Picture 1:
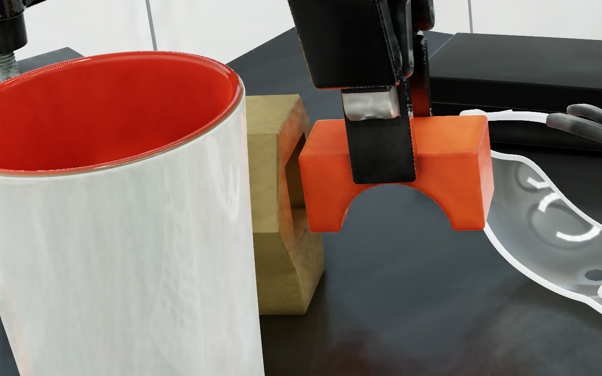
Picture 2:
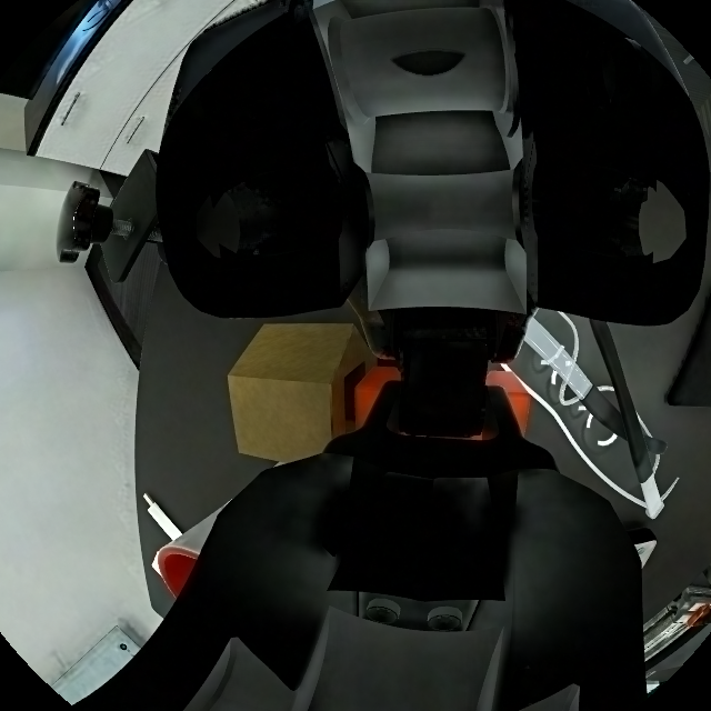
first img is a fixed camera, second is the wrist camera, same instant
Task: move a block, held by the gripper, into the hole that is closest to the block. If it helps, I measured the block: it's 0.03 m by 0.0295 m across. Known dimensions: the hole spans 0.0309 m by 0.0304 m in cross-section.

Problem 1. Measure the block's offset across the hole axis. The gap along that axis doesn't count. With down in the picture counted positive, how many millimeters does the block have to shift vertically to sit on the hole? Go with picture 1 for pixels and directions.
4 mm

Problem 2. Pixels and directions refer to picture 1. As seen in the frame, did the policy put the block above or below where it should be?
Above

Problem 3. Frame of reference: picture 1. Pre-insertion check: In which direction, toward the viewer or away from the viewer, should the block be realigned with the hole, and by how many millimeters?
Away from the viewer, 3 mm

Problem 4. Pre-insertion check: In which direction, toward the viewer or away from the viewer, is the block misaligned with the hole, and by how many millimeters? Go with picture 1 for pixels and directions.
Toward the viewer, 3 mm
